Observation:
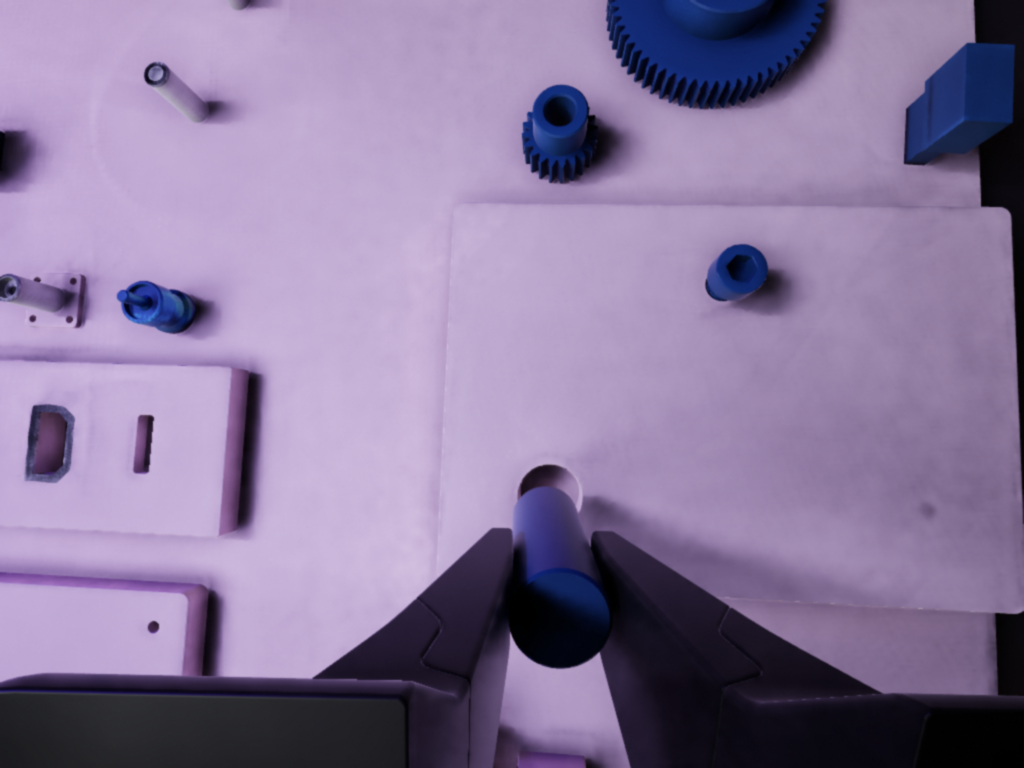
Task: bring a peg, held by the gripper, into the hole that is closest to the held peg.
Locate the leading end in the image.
(545, 517)
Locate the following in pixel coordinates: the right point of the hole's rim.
(582, 497)
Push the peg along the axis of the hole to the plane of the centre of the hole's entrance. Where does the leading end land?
(545, 509)
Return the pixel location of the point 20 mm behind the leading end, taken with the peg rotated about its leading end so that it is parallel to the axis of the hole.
(544, 533)
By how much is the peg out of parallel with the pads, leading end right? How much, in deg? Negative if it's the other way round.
+1
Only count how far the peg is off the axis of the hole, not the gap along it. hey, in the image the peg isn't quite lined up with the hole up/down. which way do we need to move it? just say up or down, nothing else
up
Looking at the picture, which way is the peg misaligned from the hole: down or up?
Down
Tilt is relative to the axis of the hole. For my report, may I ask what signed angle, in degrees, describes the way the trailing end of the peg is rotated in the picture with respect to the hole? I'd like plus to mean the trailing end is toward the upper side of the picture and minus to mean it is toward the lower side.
-9°
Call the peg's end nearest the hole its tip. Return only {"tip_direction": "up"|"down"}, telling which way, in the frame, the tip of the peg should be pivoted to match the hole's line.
{"tip_direction": "down"}
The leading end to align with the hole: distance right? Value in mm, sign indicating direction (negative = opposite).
+1.3
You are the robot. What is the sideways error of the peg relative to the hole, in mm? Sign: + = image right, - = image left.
-1.3 mm
